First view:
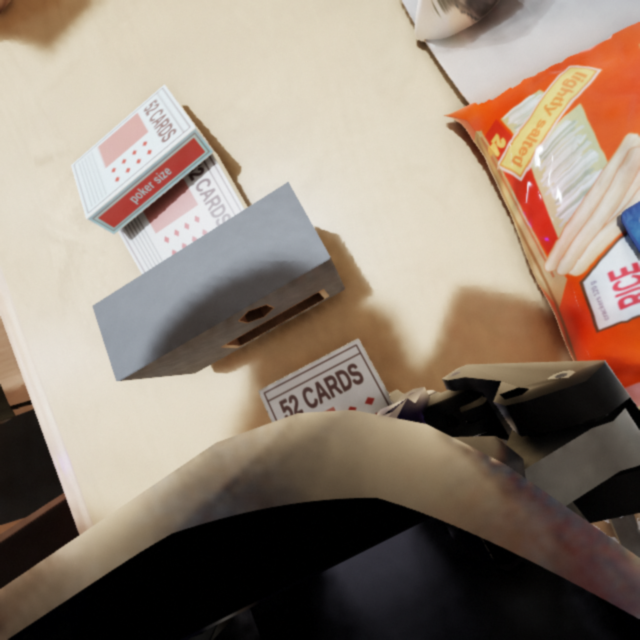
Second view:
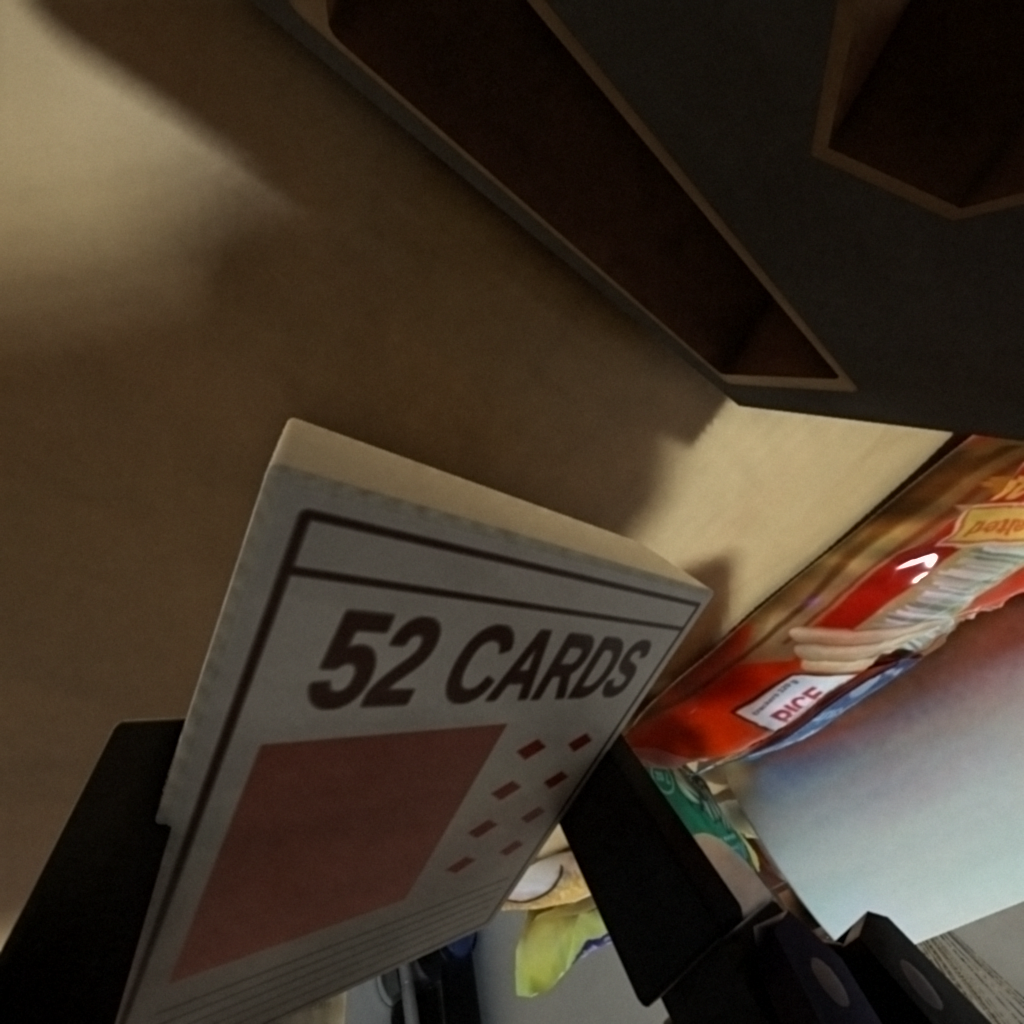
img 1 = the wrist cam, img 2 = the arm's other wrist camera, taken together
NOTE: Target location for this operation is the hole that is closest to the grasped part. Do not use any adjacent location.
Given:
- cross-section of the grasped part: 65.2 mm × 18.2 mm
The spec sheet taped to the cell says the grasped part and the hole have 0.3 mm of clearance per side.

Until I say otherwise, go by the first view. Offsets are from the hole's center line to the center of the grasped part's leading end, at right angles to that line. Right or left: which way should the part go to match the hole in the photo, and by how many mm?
Left, 7 mm
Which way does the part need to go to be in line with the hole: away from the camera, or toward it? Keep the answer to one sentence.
It needs to go away from the camera.
